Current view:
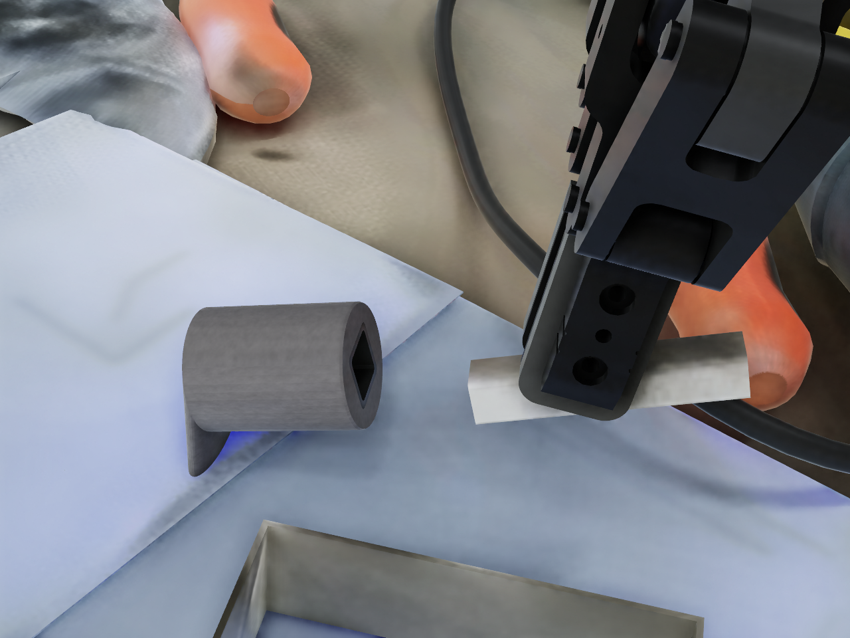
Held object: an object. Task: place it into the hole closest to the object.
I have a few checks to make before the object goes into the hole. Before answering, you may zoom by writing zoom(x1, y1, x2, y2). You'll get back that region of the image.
zoom(280, 270, 600, 590)
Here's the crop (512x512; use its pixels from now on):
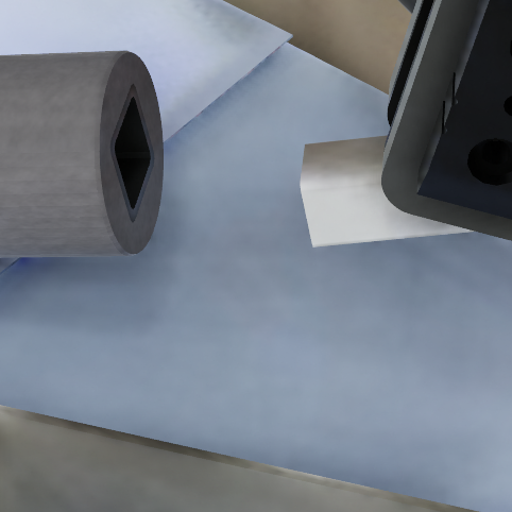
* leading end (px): [309, 195]
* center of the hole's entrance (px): [133, 152]
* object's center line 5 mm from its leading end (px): [348, 191]
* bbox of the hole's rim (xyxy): [113, 92, 151, 213]
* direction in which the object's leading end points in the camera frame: [-0.98, 0.11, 0.18]
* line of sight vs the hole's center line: 72 degrees
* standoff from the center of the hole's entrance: 25.2 mm
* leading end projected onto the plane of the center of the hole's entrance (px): [121, 198]
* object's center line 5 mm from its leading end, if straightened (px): [347, 194]
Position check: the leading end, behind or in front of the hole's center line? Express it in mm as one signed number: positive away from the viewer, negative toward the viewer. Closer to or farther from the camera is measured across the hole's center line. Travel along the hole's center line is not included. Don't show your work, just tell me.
-5.1
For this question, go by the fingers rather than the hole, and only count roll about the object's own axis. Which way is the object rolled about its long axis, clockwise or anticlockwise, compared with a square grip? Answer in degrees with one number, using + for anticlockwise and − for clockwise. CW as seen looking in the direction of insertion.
1
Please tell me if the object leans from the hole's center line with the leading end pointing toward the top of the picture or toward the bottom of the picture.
down
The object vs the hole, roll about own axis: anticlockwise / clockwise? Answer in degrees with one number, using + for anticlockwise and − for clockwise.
-6
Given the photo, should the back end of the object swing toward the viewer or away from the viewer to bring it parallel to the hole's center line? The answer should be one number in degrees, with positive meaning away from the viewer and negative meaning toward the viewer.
-5
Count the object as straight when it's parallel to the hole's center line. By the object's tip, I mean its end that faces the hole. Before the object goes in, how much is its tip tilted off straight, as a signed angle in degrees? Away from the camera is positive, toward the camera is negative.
-5°
